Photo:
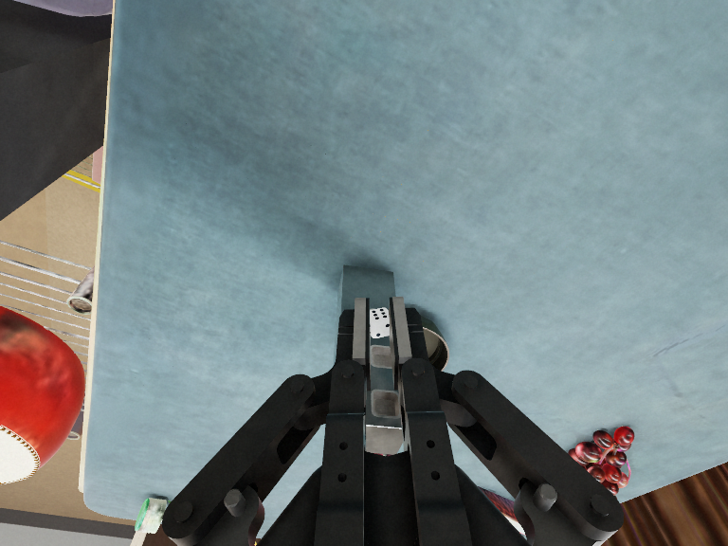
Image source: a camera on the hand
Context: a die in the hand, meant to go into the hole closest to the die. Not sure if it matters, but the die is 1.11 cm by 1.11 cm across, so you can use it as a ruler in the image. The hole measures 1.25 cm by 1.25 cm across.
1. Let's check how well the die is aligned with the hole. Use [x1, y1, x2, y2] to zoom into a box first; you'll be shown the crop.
[320, 290, 420, 390]
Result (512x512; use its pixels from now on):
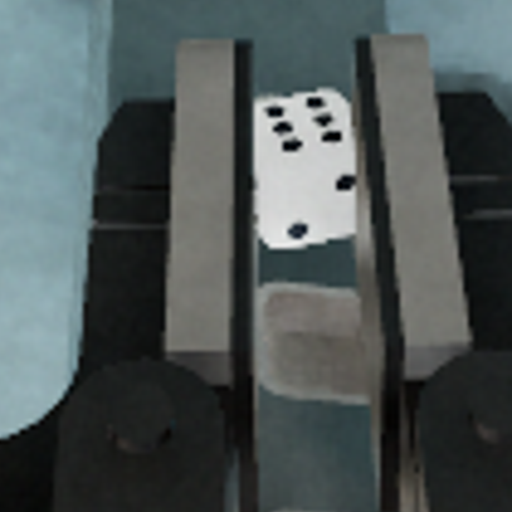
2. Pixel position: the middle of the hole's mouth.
(324, 342)
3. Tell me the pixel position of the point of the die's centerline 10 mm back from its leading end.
(303, 132)
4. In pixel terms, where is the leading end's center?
(304, 212)
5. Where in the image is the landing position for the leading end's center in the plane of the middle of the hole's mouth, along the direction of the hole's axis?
(258, 352)
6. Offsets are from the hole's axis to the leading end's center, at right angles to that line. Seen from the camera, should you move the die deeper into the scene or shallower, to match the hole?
Deeper
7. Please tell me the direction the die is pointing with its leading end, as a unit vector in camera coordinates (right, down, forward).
[0.03, 0.83, 0.55]
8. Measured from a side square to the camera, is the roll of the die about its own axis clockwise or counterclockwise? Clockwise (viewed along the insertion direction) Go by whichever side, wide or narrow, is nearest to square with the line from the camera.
counterclockwise
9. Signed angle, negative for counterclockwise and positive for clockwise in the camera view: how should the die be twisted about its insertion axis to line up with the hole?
14.4°
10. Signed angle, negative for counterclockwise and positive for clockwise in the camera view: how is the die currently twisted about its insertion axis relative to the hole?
-14.4°
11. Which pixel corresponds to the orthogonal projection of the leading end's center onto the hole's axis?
(374, 203)
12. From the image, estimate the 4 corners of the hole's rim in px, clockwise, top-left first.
(264, 287), (378, 301), (386, 398), (267, 385)
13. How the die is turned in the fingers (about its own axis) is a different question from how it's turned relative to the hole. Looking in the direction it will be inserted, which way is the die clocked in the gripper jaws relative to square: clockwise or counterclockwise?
Counterclockwise
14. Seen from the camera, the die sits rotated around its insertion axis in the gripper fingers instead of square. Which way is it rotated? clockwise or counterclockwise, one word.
counterclockwise
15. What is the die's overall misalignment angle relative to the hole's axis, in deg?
14.5°
